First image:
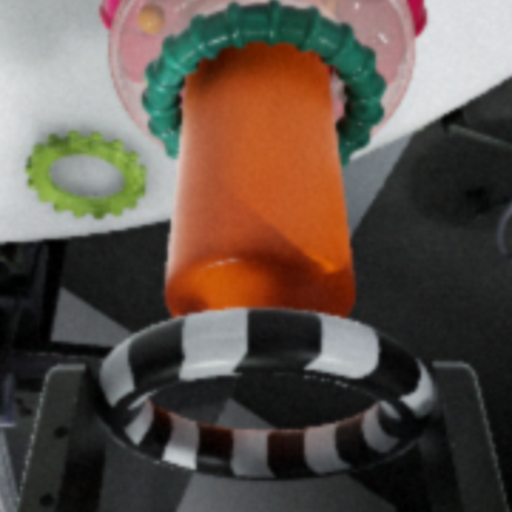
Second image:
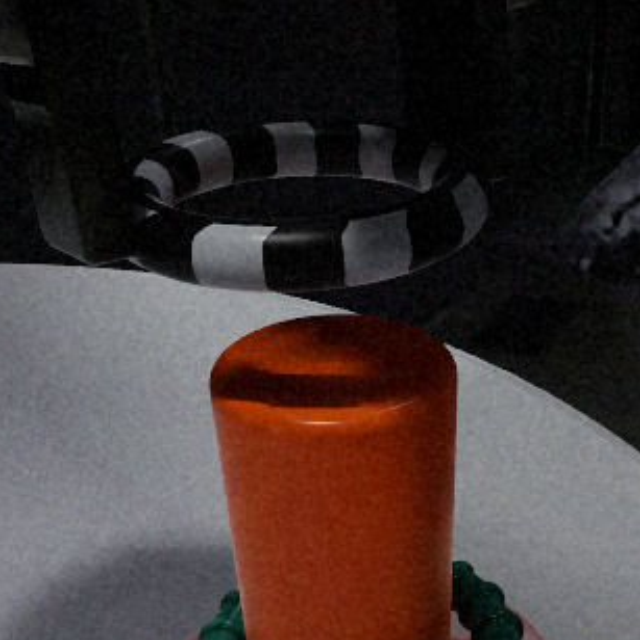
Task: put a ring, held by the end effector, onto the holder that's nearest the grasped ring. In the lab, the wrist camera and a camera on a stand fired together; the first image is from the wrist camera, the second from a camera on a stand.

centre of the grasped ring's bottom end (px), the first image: (260,379)
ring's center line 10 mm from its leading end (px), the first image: (260,432)
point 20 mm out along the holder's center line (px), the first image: (260,400)
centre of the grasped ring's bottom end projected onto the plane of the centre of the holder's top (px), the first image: (259,288)
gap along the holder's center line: 19.7 mm
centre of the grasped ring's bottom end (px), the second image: (299,226)
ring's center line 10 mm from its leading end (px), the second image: (295,165)
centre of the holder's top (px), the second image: (334,357)
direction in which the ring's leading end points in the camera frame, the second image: [-0.01, 0.86, 0.52]
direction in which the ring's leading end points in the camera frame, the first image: [0.03, -0.81, 0.59]
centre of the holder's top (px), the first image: (259,311)
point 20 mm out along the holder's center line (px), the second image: (327,242)
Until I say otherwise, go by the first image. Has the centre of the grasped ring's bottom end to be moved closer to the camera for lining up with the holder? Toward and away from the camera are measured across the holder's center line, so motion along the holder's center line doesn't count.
no
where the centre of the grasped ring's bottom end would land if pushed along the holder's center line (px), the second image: (307,337)
